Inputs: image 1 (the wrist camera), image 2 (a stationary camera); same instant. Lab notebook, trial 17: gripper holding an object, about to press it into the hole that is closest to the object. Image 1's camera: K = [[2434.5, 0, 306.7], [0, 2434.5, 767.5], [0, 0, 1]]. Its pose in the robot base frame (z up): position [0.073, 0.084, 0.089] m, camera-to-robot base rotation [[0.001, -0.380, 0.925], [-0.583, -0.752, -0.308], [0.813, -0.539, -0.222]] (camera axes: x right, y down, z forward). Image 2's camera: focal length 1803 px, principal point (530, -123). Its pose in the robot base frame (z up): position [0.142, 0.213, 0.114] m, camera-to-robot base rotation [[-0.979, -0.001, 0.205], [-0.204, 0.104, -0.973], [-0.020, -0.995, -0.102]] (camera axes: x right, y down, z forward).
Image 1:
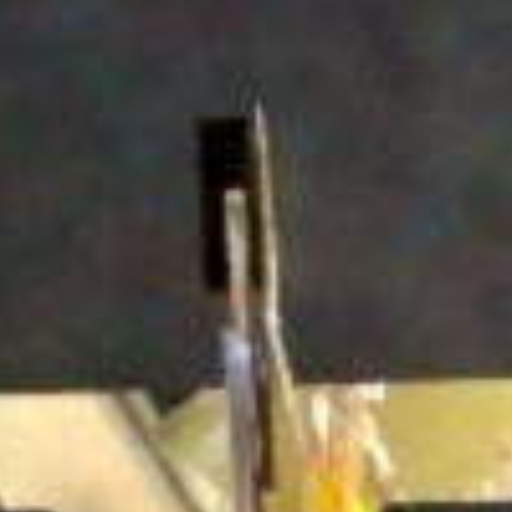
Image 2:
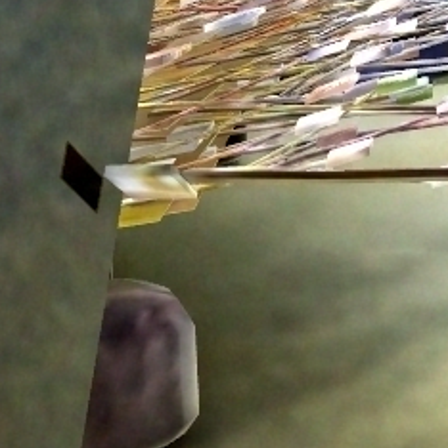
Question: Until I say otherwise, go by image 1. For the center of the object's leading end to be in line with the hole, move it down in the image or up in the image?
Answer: Up
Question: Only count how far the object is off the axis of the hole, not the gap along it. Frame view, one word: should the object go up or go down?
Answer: up
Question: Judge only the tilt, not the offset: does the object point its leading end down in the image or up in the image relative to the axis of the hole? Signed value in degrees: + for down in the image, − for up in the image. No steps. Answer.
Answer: 4
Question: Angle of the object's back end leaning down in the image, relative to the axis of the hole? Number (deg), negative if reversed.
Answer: -4
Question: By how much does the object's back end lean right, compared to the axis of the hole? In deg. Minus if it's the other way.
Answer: 0
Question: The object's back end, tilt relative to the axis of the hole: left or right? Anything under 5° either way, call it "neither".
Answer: neither
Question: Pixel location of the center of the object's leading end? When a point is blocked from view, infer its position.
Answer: (238, 252)
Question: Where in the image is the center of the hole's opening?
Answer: (231, 207)
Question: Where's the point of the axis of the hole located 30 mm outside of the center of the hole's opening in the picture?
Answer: (244, 360)
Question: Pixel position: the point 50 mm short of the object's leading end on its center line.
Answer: (257, 488)
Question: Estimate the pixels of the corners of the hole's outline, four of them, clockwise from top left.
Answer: (200, 125), (256, 124), (260, 285), (206, 287)
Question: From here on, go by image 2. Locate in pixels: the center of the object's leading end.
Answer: (118, 182)
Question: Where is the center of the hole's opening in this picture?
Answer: (82, 177)
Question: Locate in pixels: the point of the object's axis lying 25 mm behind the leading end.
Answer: (387, 180)
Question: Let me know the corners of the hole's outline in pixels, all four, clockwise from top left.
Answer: (68, 143), (101, 178), (96, 211), (61, 177)
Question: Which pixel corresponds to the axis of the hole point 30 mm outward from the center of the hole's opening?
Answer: (415, 182)
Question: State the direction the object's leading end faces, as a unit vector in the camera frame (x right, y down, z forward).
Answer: [-0.98, 0.04, 0.19]
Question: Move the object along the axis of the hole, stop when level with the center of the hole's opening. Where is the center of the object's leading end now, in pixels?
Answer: (90, 182)
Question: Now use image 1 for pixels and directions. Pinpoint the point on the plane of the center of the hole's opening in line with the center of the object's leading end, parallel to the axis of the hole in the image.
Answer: (237, 241)
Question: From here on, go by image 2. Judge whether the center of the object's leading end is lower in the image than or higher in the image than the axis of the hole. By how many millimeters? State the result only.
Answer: Lower, 0.4 mm
